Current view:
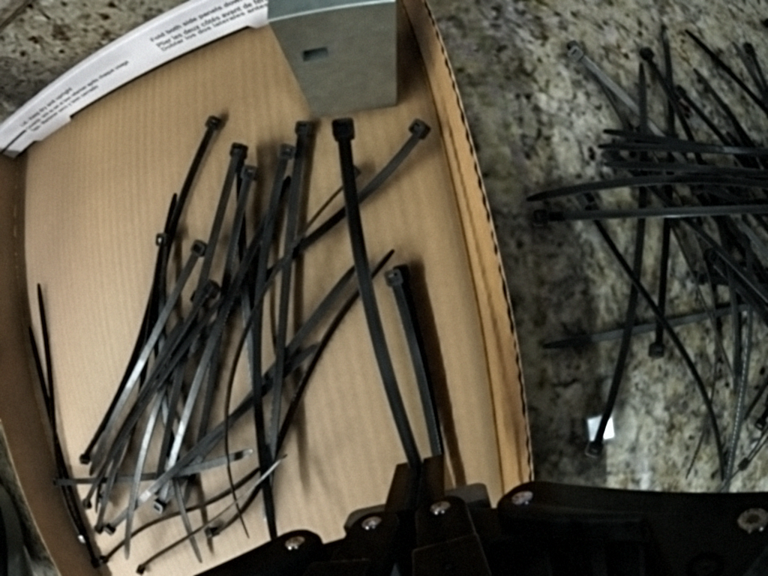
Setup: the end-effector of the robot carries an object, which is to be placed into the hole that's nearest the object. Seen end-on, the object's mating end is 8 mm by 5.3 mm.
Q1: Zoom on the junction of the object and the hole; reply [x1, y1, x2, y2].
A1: [240, 20, 450, 230]
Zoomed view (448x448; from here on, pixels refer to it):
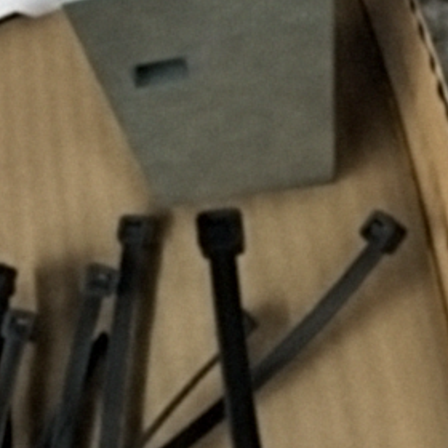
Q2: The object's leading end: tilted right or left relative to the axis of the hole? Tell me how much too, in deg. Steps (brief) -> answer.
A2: Leading end at (216, 211)
30 mm back along its center line: (263, 383)
If it were straight, that would be at (235, 389)
The difference has a component of 28.0 px right
At about 6.64 px/mm, that's 28.0 / 6.64 = 4.2 mm
Its tail end leans asin(4.2 / 30) = 8° that way, so its leading end points left
So: Left, 8 deg
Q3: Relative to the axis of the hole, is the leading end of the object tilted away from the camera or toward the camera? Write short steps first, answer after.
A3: If it were straight, the object would be seen about 64° from end-on
It's seen about 63° from end-on
Its tail end leans 64 - 63 = 1° toward the camera, so its leading end points away from the camera
So: Away
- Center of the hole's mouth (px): (159, 72)
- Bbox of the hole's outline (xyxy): [126, 56, 191, 89]
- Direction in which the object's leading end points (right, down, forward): [-0.26, -0.96, 0.03]
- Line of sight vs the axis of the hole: 54 deg
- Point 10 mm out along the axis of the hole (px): (163, 119)
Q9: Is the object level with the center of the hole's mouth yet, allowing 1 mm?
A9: No
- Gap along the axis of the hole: 29.6 mm
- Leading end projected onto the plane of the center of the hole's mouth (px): (201, 65)
